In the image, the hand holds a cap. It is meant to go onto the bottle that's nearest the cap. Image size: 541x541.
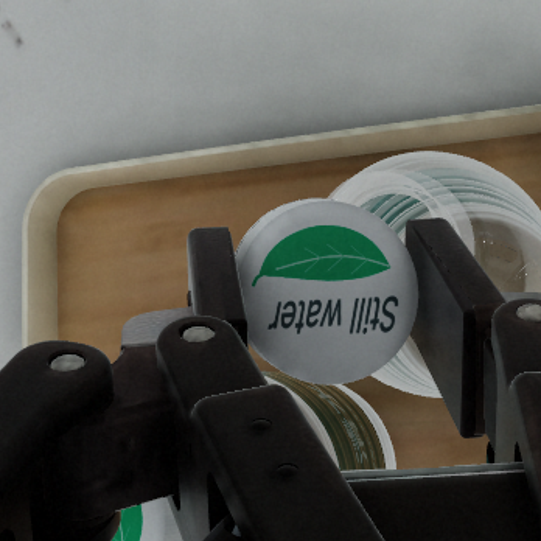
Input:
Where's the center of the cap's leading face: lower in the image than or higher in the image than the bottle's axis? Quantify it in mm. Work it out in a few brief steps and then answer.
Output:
Leading end at (316, 287), bottle at (378, 235)
Gap along the axis ≈ 11.0 mm
Pushed straight on, it lands at (330, 291)
Its miss has a component of 54.6 px down in the image
Scale that way ≈ 5.2 px/mm
Offset = 54.6 / 5.2 = 10.5 mm
Answer: lower, 10.5 mm
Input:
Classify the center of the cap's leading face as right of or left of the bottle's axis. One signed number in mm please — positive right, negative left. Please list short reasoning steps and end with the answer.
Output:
Leading end at (316, 287), bottle at (378, 235)
Gap along the axis ≈ 11.0 mm
Pushed straight on, it lands at (330, 291)
Its miss has a component of 50.7 px left
Scale that way ≈ 5.12 px/mm
Offset = 50.7 / 5.12 = 9.9 mm
Answer: -9.9
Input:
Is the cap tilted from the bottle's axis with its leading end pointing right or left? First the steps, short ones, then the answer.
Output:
Leading end at (316, 287)
10 mm back along its center line: (324, 290)
If it were straight, that would be at (302, 282)
The difference has a component of 19.8 px right
At about 5.53 px/mm, that's 19.8 / 5.53 = 3.6 mm
Its rear end leans asin(3.6 / 10) = 21° that way, so its leading end points left
Answer: left
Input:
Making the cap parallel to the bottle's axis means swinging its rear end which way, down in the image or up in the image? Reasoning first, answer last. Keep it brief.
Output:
Leading end at (316, 287)
10 mm back along its center line: (324, 290)
If it were straight, that would be at (302, 282)
The difference has a component of 8.4 px down in the image
At about 5.72 px/mm, that's 8.4 / 5.72 = 1.5 mm
Its rear end leans asin(1.5 / 10) = 9° that way, so its leading end points up in the image
Answer: up
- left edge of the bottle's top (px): (313, 238)
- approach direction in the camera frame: [0.36, 0.25, 0.90]
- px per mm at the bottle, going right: 5.2
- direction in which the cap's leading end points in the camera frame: [0.00, 0.12, 0.99]
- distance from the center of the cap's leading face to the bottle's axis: 14.4 mm
